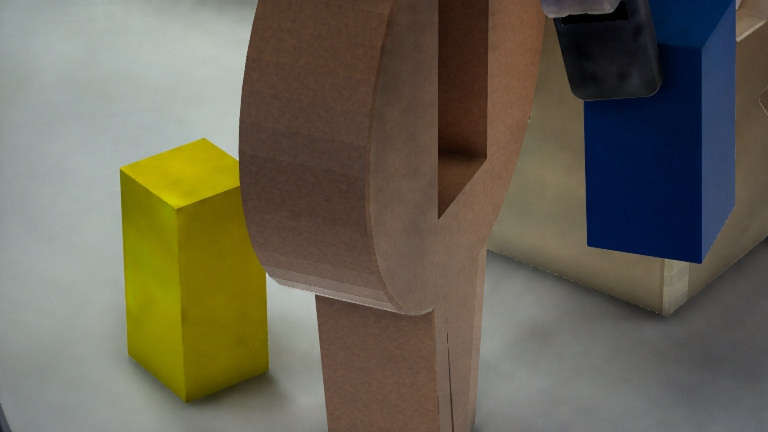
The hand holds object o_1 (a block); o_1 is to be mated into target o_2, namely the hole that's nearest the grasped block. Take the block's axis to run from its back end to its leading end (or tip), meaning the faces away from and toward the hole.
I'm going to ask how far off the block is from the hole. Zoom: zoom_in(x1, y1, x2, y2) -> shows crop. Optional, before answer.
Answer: zoom_in(378, 0, 768, 390)
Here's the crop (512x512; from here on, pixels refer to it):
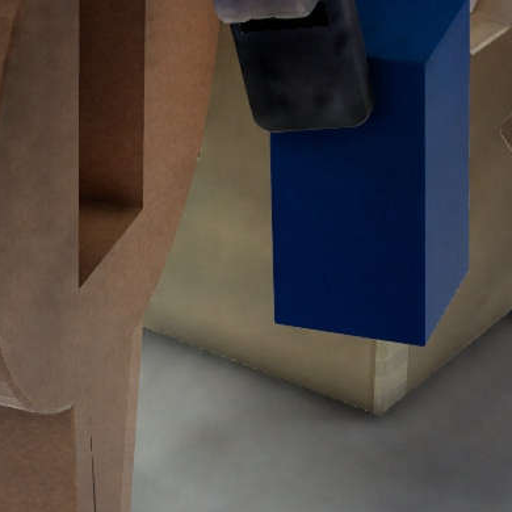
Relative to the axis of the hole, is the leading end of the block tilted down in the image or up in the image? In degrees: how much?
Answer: Down, 3°
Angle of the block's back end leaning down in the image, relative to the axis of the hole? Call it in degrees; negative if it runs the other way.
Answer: -3
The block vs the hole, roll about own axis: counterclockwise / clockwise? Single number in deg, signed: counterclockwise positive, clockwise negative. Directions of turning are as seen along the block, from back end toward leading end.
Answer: 1
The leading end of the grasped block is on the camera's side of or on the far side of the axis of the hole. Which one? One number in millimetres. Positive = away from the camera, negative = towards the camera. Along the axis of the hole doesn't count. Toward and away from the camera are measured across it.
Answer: -1
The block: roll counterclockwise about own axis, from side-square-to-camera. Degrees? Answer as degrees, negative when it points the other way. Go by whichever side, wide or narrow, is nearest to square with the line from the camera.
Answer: 30
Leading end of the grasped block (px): x=295, y=149
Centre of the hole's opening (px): x=112, y=105
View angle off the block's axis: 74°
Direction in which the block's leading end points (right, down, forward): [-0.93, -0.14, 0.34]
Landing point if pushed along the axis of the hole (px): x=108, y=113
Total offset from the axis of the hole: 2 mm
